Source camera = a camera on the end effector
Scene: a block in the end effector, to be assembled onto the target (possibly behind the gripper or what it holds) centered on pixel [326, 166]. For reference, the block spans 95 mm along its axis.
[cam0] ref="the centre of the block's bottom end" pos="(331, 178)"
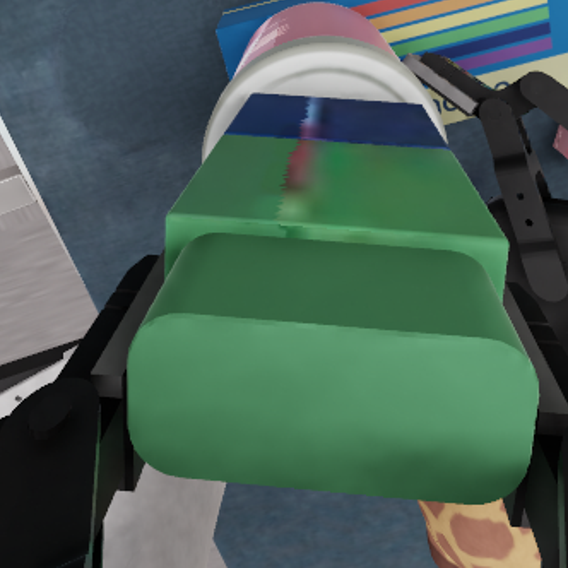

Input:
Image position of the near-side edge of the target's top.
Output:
(314, 47)

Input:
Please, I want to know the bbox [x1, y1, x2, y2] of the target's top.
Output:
[203, 47, 448, 272]

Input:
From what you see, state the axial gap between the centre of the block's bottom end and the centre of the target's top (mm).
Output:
6.8 mm

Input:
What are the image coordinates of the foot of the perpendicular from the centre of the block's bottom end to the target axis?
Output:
(327, 177)

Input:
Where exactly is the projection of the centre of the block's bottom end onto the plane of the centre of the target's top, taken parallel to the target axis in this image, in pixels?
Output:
(330, 168)

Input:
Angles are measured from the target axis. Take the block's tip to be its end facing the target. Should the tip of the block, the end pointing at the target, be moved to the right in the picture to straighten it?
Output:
No

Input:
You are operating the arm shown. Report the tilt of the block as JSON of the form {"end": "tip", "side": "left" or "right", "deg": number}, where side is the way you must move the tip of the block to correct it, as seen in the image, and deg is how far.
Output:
{"end": "tip", "side": "left", "deg": 4.0}

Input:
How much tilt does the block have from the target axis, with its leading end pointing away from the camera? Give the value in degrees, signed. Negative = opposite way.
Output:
+5.7

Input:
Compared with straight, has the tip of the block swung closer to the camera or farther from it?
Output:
farther

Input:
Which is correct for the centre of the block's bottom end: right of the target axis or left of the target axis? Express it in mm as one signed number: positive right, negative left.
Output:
+1.2

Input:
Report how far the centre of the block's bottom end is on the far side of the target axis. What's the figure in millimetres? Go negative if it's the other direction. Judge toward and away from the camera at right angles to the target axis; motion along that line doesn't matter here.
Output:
+0.7
